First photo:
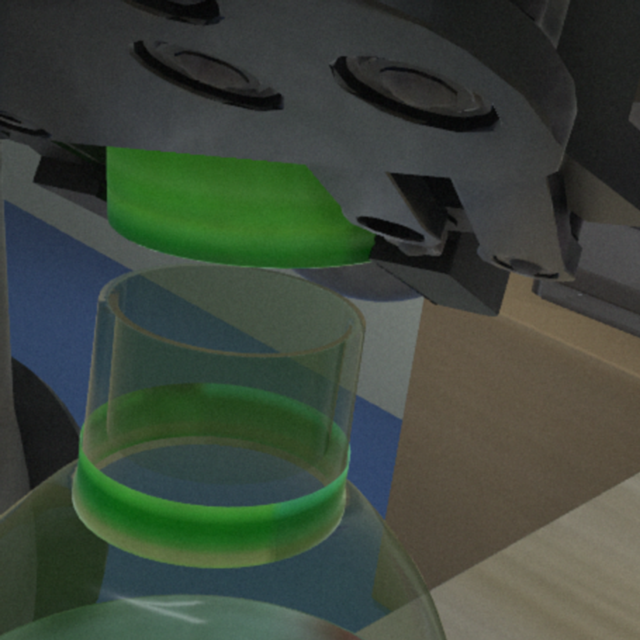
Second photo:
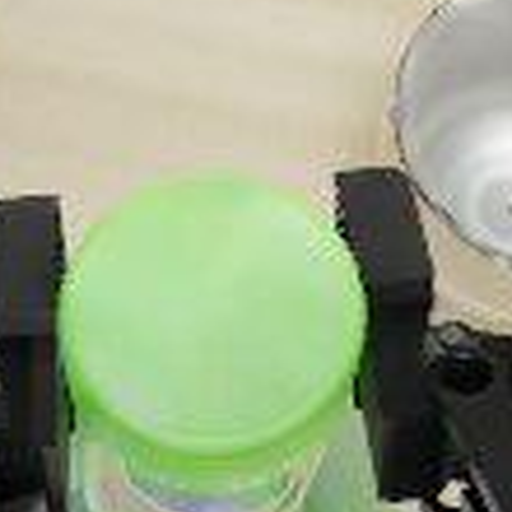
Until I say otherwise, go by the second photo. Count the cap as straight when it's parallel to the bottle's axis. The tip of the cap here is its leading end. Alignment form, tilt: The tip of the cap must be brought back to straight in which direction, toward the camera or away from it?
The tip must be brought back 3° toward the camera.

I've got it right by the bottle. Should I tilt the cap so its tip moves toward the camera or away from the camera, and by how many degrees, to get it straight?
Tip toward the camera, 3°

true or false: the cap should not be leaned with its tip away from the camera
true

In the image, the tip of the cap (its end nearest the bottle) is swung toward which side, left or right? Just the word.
right

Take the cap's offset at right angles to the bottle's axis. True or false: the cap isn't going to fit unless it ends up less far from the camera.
True

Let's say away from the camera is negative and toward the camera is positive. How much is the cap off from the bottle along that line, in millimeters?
-4.8 mm

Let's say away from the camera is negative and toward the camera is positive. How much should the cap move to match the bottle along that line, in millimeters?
+4.8 mm

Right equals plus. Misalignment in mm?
-1.8 mm
